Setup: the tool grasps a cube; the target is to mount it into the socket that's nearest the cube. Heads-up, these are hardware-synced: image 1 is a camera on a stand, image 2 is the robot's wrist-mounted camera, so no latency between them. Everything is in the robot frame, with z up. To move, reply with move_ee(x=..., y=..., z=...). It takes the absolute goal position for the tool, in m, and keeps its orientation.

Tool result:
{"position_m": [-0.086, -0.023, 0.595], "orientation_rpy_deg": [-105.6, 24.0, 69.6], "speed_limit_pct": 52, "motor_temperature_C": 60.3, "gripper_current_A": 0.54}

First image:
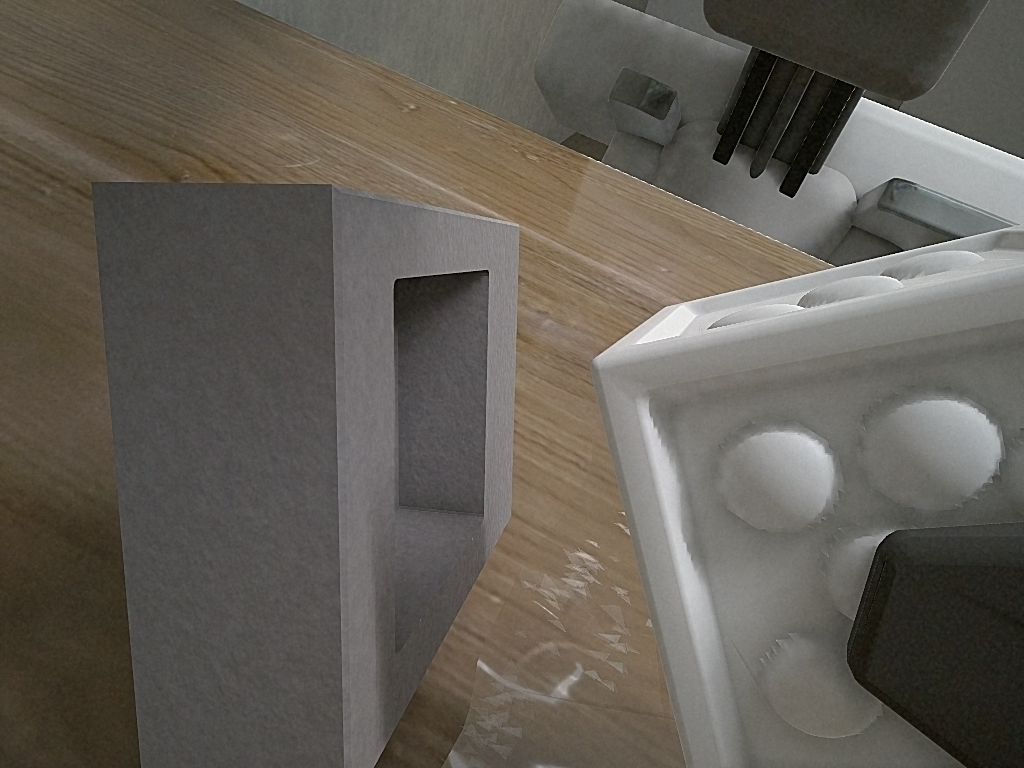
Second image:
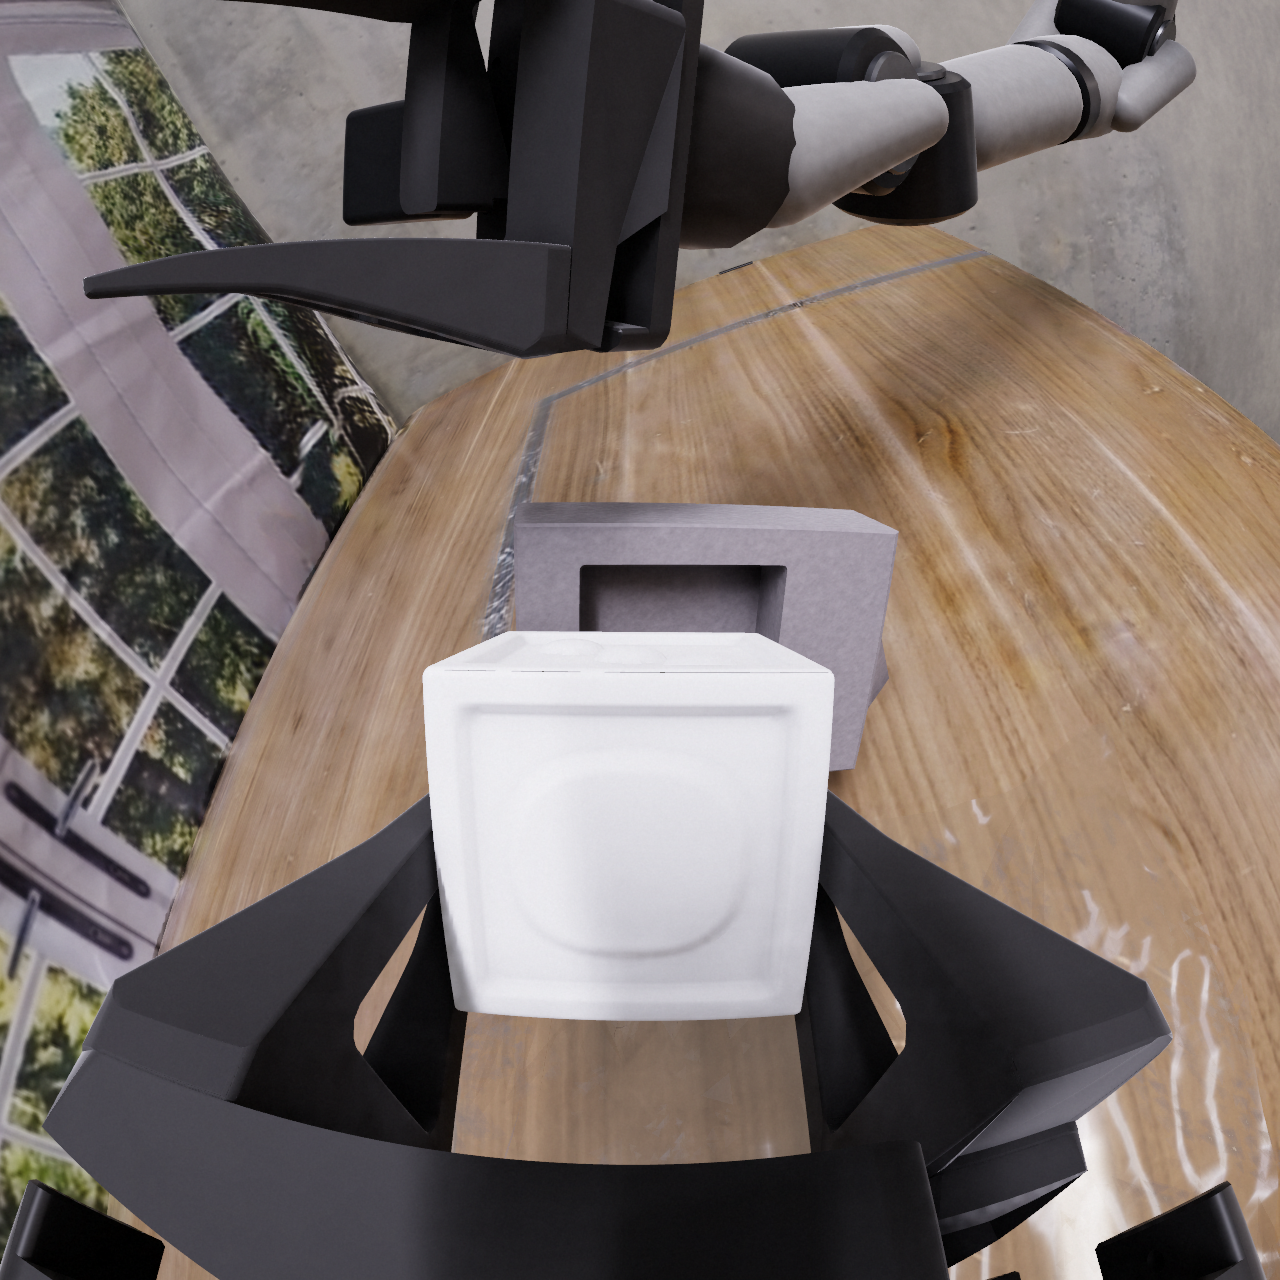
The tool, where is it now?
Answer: [-0.086, -0.023, 0.595]
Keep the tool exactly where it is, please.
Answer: move_ee(x=-0.086, y=-0.023, z=0.595)
